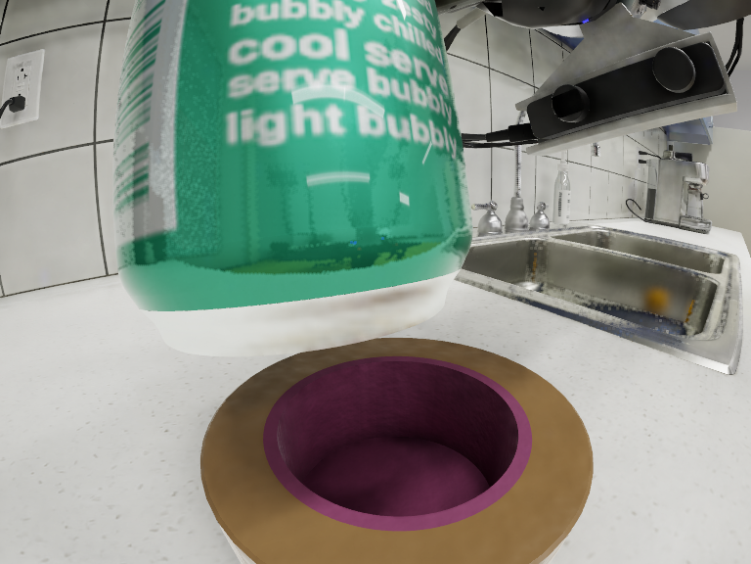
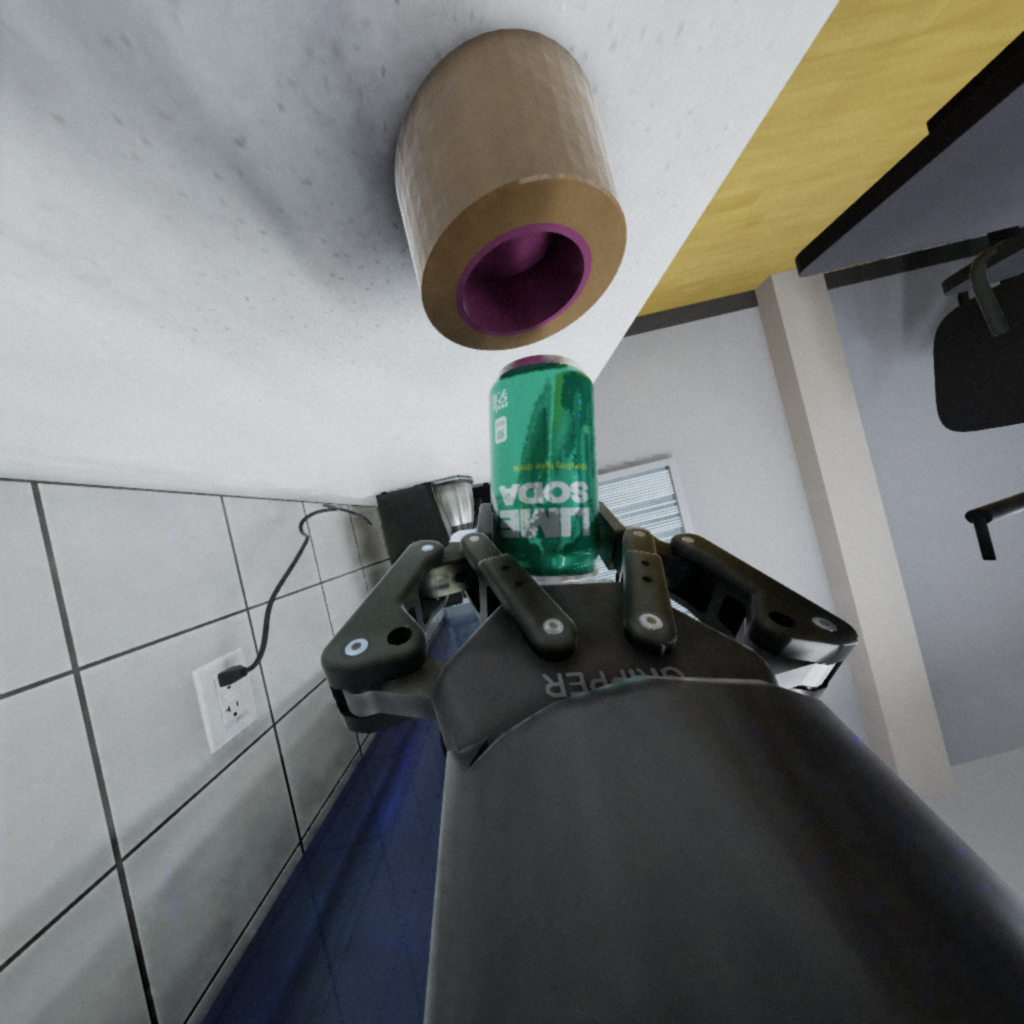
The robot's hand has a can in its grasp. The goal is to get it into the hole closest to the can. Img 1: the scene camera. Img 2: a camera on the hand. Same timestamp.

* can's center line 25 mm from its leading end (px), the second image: (541, 423)
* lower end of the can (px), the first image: (303, 315)
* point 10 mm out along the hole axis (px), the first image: (399, 385)
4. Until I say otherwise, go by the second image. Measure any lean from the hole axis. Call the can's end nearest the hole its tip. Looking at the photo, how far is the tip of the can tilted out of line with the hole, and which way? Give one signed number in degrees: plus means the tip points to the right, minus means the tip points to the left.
11°
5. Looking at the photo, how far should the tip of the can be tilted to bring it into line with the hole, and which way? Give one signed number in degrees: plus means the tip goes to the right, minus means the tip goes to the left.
-11°
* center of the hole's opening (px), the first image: (398, 419)
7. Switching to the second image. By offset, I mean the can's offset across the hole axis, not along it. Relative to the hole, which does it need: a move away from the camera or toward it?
toward
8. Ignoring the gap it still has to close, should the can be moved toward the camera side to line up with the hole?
Yes
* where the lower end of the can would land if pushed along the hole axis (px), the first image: (320, 457)
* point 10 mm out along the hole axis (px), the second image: (528, 311)
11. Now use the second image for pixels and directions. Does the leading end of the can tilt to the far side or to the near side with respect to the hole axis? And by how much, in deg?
4° to the far side
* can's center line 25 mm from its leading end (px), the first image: (288, 168)
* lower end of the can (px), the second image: (539, 378)
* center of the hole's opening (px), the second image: (523, 291)
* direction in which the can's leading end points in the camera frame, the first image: [0.10, 0.99, 0.10]
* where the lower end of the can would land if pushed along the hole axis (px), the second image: (525, 320)
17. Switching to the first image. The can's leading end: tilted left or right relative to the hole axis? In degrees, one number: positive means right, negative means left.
4
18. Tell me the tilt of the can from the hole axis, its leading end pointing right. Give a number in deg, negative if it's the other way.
4
